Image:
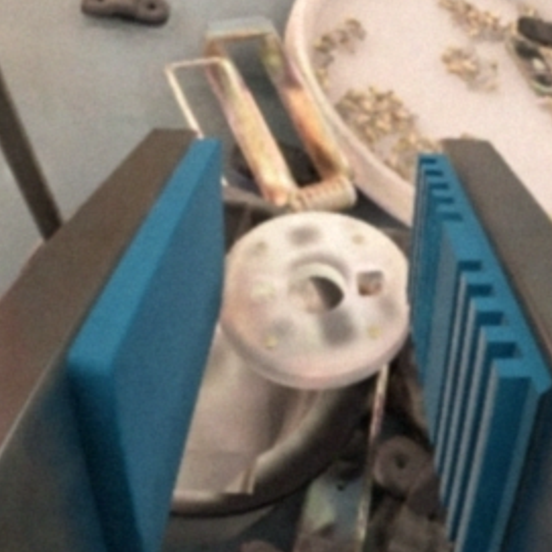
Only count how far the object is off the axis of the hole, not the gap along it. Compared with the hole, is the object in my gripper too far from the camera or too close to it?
It's too far from the camera.
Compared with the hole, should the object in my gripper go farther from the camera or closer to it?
It should go closer to the camera.
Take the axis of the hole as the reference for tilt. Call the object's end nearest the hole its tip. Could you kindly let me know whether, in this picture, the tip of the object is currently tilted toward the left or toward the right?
The tip is tilted toward the right.
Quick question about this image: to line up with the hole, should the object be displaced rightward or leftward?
It should be displaced leftward.
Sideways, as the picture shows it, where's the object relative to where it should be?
Too far right
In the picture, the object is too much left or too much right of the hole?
Too much right
